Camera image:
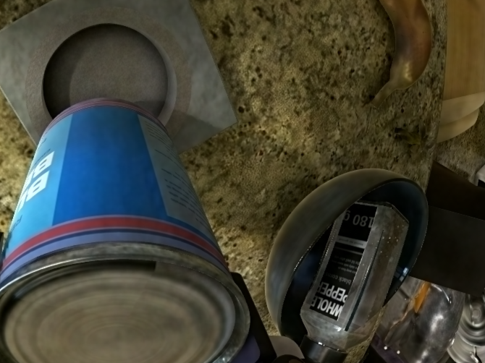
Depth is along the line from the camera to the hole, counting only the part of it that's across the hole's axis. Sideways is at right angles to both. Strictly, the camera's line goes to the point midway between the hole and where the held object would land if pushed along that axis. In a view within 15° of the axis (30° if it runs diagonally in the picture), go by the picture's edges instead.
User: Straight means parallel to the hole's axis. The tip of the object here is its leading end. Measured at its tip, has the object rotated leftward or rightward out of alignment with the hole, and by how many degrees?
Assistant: Rightward, 8°
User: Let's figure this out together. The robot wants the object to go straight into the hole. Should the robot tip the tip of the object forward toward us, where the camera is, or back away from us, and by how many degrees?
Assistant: Back away from us, 2 degrees.
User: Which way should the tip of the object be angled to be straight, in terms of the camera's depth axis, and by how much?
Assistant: Away from the camera, 2°
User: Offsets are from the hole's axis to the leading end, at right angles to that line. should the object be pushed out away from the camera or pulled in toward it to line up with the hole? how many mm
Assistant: pulled in toward the camera, 29.6 mm
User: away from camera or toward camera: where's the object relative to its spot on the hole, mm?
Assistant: away from camera, 29.6 mm
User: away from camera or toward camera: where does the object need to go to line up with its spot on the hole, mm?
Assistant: toward camera, 29.6 mm
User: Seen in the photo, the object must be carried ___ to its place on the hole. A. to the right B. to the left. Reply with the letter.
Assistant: A
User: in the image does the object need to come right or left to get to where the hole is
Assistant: right
